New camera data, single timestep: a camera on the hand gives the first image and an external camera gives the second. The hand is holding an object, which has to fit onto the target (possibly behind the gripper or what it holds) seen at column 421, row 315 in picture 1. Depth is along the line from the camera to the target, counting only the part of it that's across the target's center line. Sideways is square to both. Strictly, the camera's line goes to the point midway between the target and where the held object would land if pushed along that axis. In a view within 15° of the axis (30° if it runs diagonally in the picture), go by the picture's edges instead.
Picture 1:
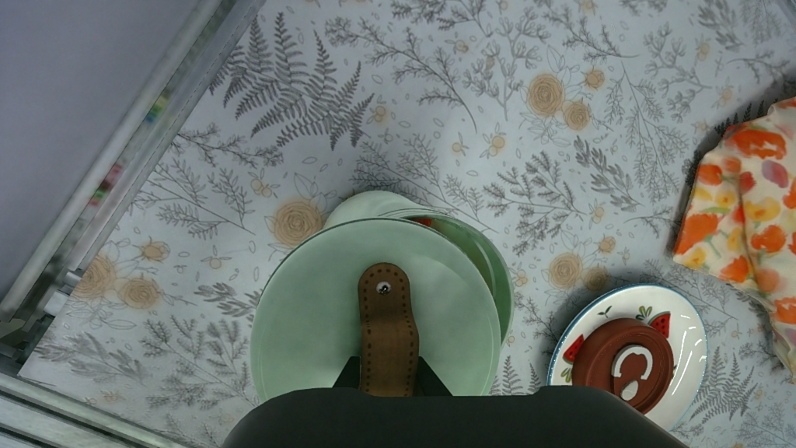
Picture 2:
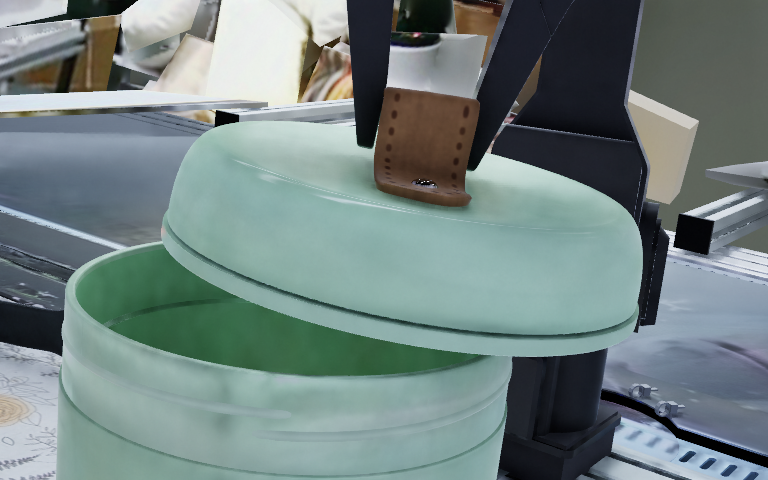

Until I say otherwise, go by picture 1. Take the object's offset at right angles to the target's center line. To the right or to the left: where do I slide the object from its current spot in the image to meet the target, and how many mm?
To the right, 23 mm

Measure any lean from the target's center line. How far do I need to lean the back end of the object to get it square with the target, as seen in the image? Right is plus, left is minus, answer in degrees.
4°

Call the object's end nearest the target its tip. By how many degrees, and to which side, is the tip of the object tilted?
4° to the right

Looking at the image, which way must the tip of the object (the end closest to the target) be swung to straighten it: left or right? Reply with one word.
left
